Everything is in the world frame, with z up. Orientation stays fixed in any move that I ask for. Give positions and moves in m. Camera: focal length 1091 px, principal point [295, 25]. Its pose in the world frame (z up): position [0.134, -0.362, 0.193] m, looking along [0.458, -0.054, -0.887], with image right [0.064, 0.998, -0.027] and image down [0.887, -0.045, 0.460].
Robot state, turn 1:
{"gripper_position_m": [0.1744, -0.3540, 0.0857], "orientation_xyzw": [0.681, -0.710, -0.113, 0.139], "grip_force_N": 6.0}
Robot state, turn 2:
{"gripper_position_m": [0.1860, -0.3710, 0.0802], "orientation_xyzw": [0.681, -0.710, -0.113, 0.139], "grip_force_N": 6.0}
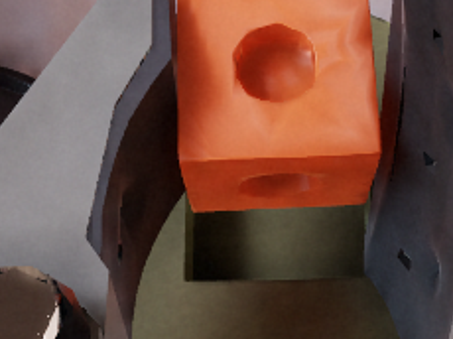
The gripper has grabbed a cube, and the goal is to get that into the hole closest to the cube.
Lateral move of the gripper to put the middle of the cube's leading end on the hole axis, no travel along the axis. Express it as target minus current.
[0.0013, 0.0000, 0.0019]
